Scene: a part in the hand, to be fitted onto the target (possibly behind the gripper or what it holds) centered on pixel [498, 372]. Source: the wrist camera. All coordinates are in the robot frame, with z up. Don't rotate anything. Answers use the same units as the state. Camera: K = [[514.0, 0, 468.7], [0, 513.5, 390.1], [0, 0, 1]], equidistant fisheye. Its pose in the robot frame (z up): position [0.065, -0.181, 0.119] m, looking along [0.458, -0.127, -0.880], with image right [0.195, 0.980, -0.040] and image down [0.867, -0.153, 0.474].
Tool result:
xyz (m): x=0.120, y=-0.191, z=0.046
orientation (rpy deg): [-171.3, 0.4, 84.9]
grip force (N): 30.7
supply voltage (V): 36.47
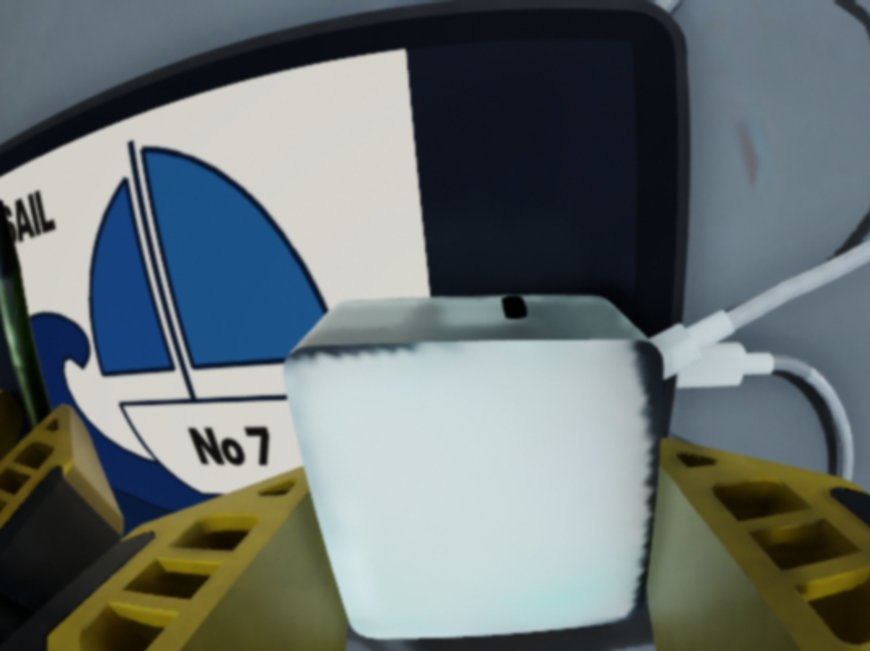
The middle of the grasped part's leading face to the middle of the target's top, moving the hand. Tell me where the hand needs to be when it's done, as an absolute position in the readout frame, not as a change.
x=0.120, y=-0.188, z=0.021
